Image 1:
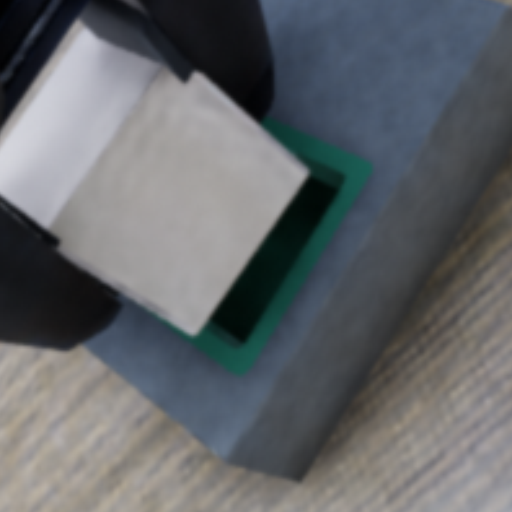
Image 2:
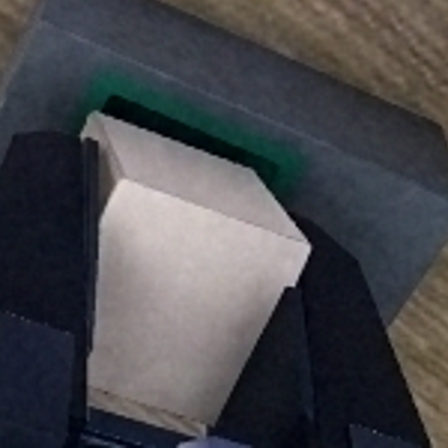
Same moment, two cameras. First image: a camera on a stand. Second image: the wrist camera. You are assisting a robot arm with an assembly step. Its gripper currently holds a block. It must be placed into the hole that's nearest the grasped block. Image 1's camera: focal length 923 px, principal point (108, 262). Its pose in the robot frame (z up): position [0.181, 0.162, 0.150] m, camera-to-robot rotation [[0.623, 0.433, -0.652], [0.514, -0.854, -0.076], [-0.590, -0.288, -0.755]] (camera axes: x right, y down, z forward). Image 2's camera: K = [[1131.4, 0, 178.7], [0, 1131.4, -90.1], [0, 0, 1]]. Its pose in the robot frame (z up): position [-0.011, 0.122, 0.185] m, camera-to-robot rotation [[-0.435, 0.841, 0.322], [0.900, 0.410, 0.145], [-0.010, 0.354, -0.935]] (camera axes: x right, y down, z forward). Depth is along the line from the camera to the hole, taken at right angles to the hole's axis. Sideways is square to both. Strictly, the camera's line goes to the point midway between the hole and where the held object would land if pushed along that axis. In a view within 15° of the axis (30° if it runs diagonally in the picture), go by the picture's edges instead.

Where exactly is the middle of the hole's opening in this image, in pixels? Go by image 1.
(223, 224)
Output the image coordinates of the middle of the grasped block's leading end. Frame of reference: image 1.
(202, 228)
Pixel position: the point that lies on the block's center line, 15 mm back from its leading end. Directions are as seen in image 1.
(137, 177)
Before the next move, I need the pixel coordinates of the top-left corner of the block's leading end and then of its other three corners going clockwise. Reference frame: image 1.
(208, 133), (313, 171), (194, 341), (108, 276)
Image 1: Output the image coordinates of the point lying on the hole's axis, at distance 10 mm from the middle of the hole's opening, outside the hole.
(191, 204)
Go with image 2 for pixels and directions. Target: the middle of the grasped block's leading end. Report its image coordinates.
(139, 222)
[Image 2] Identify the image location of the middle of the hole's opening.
(157, 200)
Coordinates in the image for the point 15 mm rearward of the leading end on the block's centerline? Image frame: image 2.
(157, 261)
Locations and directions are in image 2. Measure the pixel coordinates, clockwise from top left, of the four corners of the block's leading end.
(91, 108), (257, 170), (186, 330), (18, 275)
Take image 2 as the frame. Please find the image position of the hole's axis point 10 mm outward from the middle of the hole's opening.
(155, 237)
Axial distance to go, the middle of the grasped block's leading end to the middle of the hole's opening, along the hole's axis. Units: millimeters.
6 mm
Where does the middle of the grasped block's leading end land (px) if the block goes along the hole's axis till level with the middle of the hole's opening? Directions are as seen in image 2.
(141, 200)
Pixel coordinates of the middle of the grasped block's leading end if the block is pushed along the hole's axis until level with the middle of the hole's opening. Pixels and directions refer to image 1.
(220, 240)
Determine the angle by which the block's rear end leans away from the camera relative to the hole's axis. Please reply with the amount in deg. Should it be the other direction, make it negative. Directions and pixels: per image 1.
18
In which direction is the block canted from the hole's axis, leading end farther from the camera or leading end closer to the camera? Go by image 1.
Closer
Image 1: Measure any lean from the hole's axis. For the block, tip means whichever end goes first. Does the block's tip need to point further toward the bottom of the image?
No
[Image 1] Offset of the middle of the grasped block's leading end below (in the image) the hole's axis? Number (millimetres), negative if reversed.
2
